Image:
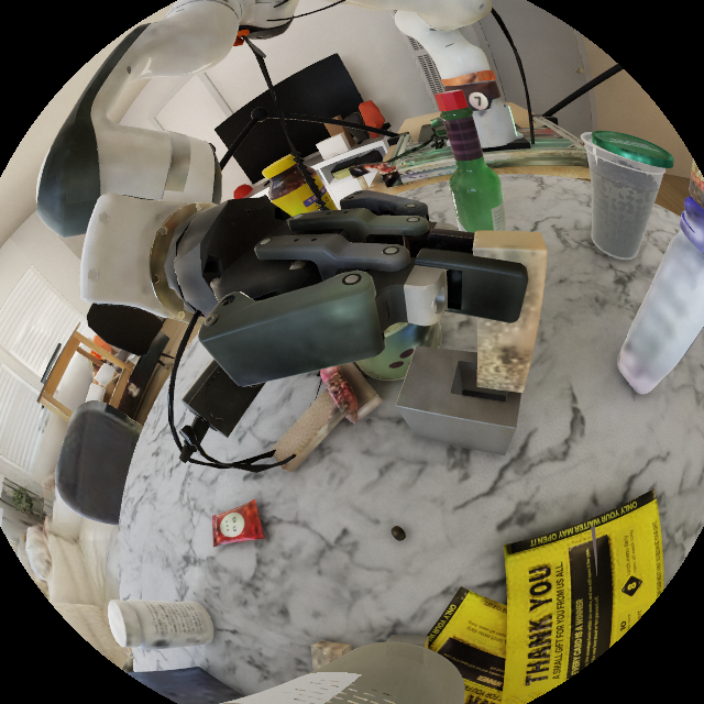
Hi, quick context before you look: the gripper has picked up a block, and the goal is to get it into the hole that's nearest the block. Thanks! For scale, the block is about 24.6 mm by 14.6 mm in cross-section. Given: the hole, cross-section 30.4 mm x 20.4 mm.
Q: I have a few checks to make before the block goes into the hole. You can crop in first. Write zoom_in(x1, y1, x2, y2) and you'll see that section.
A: zoom_in(360, 210, 610, 460)
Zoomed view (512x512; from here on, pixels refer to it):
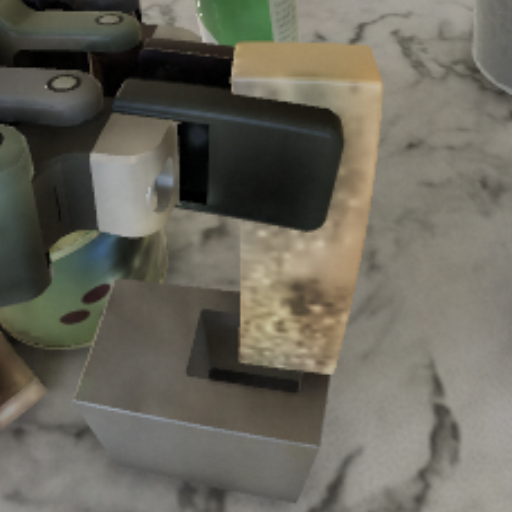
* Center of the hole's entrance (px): (248, 349)
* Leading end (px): (288, 346)
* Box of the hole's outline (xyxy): [184, 308, 309, 393]
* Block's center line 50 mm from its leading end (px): (304, 183)
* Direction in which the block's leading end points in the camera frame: [0.33, 0.67, 0.67]
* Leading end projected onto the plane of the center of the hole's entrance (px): (288, 352)

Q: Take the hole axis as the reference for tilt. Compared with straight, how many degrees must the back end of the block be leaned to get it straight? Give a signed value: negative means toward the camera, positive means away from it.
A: -9°

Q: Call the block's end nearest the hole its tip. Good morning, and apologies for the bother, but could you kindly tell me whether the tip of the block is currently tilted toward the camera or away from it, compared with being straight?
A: Toward

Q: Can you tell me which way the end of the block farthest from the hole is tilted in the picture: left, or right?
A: Right

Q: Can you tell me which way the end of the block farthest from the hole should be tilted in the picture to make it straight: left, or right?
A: Left

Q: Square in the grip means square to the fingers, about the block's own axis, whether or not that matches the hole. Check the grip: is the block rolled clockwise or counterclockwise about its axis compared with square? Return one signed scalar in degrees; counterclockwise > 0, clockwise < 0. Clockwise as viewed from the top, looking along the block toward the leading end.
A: 2

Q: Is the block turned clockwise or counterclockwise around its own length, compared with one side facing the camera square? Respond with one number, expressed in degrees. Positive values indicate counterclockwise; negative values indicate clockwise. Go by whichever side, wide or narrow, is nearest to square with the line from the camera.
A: 2

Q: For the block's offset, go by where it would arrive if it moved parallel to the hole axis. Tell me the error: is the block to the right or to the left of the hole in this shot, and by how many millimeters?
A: To the right, 11 millimeters
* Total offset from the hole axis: 11 mm
